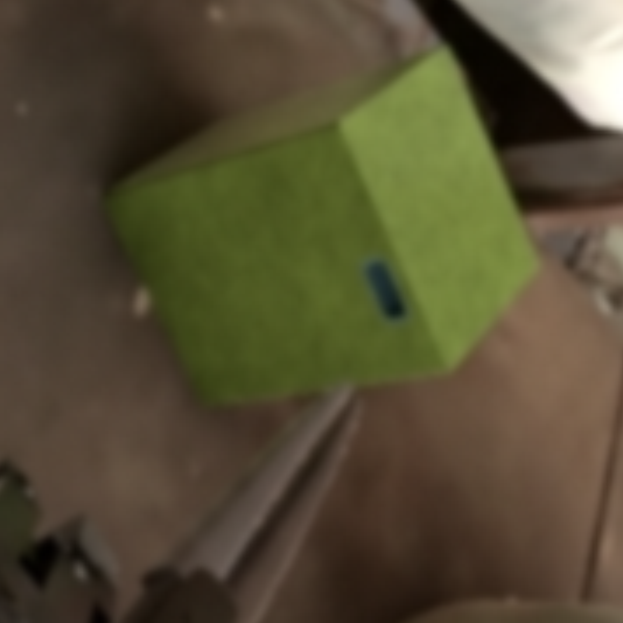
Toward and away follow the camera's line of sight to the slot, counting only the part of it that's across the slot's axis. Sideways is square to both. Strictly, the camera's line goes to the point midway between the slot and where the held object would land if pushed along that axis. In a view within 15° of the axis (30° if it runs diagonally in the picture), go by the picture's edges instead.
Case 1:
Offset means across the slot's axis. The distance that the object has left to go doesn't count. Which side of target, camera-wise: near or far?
Far.
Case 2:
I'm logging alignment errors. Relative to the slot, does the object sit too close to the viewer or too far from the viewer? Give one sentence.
It sits too far from the viewer.
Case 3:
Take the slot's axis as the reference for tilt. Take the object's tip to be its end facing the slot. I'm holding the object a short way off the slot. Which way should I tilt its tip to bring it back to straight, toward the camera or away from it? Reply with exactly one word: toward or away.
toward
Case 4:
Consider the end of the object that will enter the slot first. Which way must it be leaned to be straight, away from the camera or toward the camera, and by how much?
Toward the camera, 14.1°
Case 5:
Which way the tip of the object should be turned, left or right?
It should be turned to the right.
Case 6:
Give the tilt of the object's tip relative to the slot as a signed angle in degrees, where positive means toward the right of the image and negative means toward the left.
-4.5°
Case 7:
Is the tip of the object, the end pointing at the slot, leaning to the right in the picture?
No
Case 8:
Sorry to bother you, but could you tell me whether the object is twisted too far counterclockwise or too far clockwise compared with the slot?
Counterclockwise
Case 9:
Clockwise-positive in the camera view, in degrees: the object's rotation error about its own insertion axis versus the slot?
-8.6°
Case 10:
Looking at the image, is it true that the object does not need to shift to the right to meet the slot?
Yes
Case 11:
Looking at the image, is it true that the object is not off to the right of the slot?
No
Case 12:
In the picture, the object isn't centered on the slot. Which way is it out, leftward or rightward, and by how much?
Rightward, 10.1 mm
